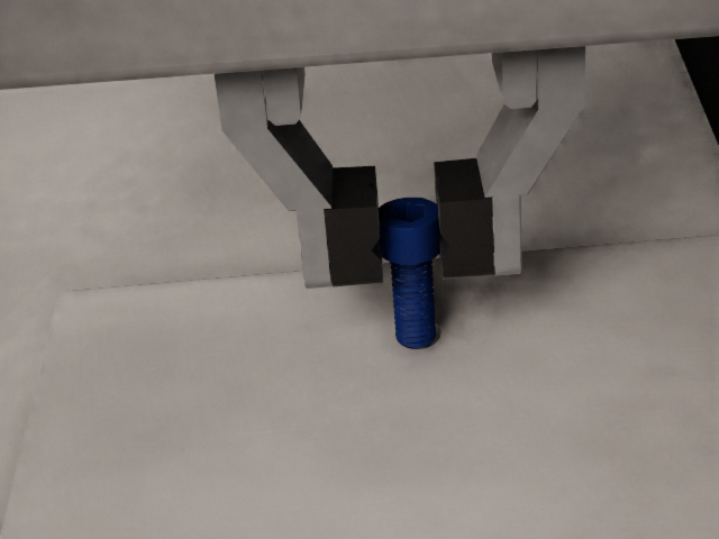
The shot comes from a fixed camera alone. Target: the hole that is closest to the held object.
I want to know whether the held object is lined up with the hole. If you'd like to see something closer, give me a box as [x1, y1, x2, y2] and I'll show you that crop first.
[310, 200, 510, 400]
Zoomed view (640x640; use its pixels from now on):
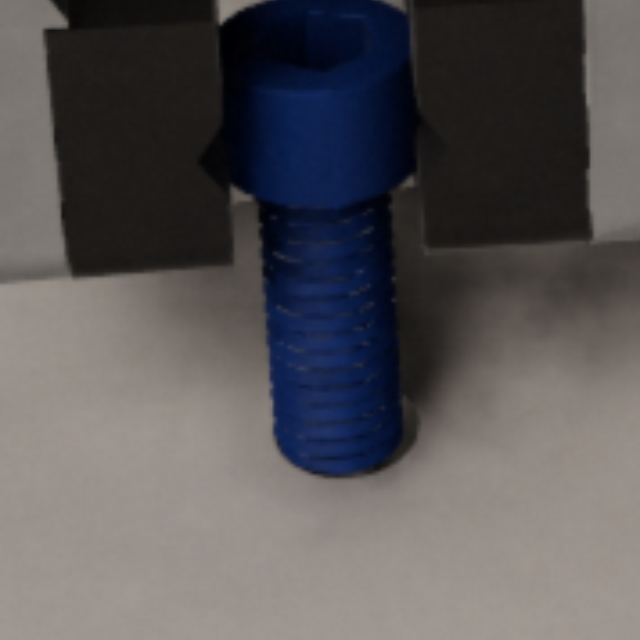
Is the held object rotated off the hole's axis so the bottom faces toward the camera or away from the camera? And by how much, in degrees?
Toward, 9°
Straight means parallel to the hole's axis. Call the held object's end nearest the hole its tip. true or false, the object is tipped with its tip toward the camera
true
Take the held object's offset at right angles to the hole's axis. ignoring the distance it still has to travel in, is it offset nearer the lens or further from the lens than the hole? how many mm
nearer the lens, 2.5 mm
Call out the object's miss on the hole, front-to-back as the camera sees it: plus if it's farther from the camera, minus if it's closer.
-2.5 mm
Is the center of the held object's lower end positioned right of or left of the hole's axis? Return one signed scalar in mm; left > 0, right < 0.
0.5
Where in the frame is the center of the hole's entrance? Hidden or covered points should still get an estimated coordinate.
[346, 426]
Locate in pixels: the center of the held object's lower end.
[339, 436]
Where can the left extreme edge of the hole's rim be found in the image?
[275, 432]
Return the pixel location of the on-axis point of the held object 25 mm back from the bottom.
[316, 81]
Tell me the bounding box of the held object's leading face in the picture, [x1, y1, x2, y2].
[274, 400, 403, 473]
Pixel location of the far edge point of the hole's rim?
[341, 378]
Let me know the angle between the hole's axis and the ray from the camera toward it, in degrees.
47°
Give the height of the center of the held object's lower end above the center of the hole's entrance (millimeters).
1.5 mm
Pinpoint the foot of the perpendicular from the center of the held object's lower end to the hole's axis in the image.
[344, 408]
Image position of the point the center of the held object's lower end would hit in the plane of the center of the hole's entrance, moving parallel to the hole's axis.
[340, 454]
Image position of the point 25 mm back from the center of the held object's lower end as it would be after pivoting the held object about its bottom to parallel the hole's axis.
[310, 120]
